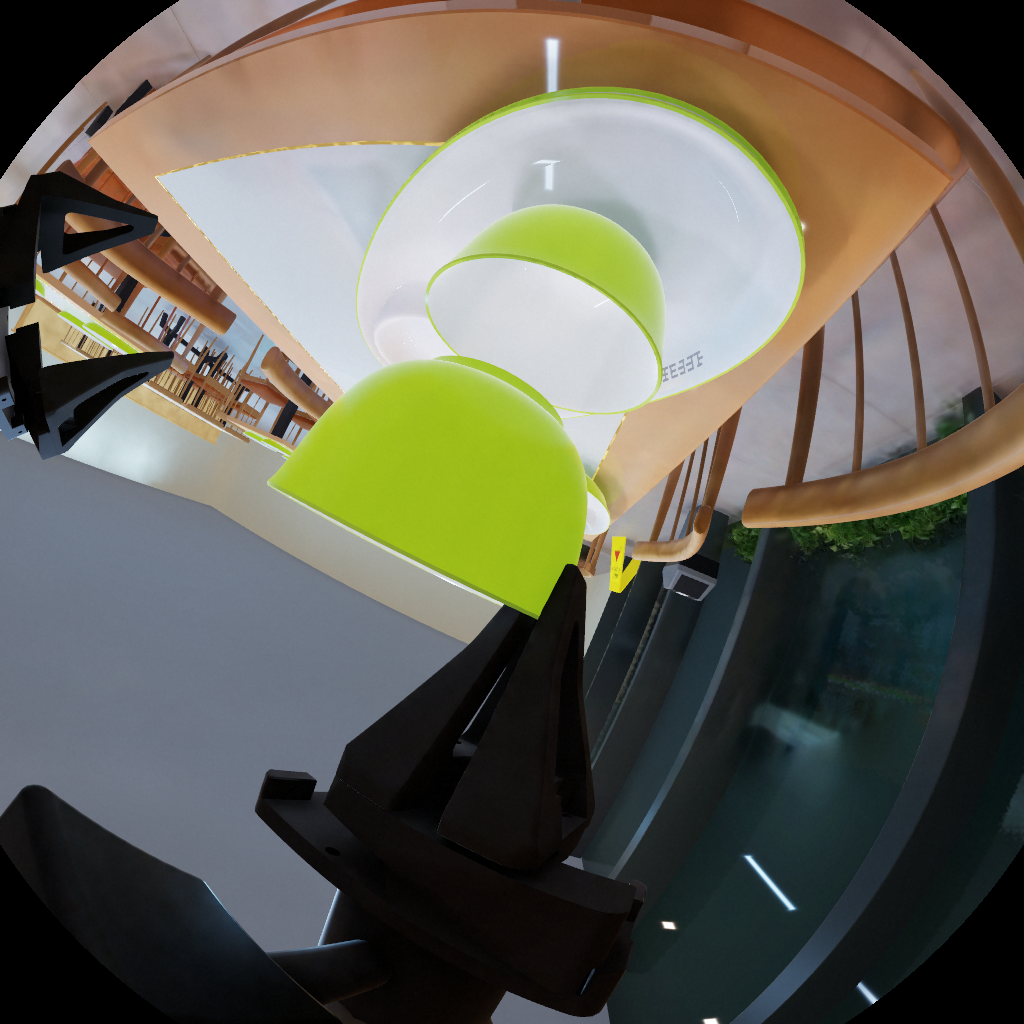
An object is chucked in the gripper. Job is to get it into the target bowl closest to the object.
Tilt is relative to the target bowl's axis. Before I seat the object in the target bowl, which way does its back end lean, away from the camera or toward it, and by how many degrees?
Toward the camera, by 3.8 degrees.
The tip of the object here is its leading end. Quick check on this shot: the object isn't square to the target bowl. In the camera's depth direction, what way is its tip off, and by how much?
Away from the camera, 3.8°
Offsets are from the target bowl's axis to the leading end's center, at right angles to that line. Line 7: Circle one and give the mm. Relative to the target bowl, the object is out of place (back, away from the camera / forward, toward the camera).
Forward, toward the camera, 14.0 mm
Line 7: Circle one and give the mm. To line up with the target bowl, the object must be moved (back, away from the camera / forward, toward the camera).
Back, away from the camera, 14.0 mm
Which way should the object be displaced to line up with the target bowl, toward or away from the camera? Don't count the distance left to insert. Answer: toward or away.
away
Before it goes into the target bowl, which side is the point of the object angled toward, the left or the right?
It's angled toward the right.
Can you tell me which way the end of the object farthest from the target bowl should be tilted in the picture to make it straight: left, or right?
Right
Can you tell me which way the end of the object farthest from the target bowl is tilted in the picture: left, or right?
Left
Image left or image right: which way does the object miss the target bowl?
Image left
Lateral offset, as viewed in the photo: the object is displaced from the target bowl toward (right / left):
Left
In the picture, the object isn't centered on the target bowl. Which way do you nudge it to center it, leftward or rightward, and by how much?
Rightward, 6.9 mm
